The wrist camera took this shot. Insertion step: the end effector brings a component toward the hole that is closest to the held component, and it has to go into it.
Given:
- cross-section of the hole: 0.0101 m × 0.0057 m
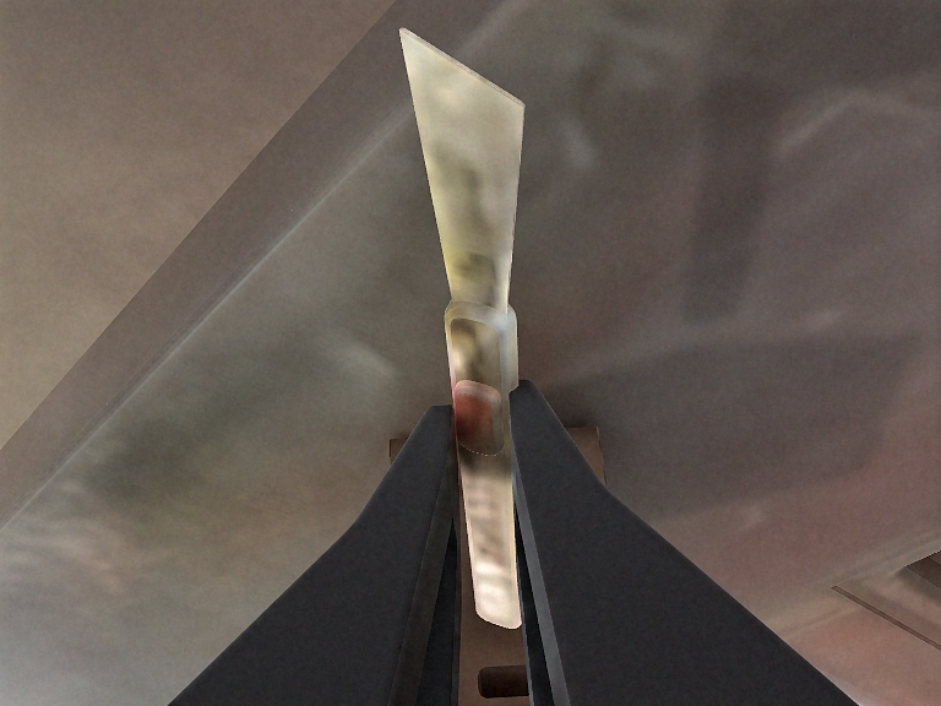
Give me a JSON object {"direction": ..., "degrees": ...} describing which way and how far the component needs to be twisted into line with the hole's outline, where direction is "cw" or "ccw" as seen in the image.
{"direction": "ccw", "degrees": 23}
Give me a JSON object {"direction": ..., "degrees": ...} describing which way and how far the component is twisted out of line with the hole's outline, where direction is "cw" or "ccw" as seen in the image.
{"direction": "cw", "degrees": 23}
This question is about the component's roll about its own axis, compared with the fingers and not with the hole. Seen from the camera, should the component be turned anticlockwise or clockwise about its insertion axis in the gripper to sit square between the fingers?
Anticlockwise
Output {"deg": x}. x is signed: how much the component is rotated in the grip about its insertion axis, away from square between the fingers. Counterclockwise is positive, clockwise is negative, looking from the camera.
{"deg": -22}
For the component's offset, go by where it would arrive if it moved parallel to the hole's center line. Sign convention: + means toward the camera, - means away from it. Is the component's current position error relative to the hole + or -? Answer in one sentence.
The error is -.
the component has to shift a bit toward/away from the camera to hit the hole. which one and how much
toward, 6 mm
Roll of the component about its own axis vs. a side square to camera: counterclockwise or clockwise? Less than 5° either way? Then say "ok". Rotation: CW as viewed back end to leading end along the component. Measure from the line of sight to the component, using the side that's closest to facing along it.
clockwise
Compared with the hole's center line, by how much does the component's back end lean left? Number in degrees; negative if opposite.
0
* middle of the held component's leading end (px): (501, 617)
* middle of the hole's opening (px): (506, 681)
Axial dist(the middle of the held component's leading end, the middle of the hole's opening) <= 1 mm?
no
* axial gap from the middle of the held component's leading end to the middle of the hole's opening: 13 mm
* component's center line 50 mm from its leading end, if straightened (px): (488, 438)
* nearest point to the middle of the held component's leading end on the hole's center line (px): (503, 648)
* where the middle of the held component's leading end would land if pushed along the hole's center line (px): (503, 652)
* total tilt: 0°
